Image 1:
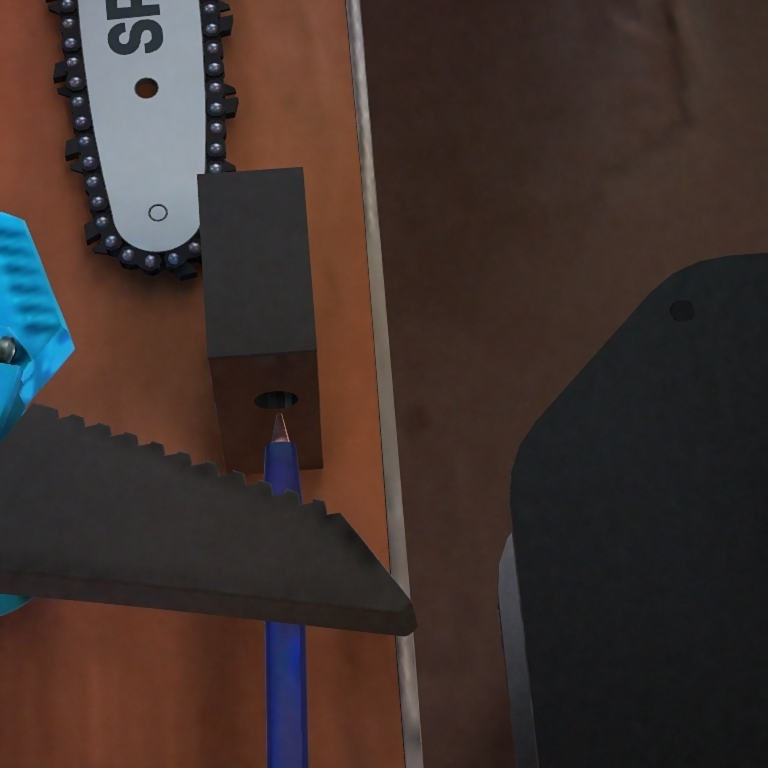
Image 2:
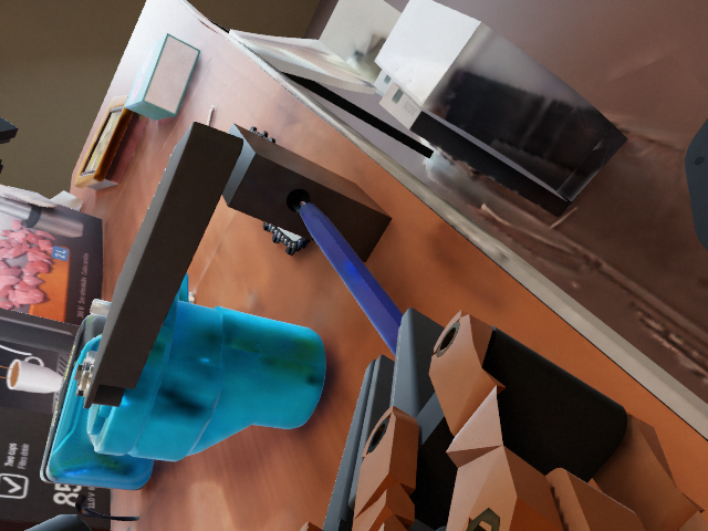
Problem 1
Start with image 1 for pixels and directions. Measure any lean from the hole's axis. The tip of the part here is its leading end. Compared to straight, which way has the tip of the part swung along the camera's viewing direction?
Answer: Toward the camera
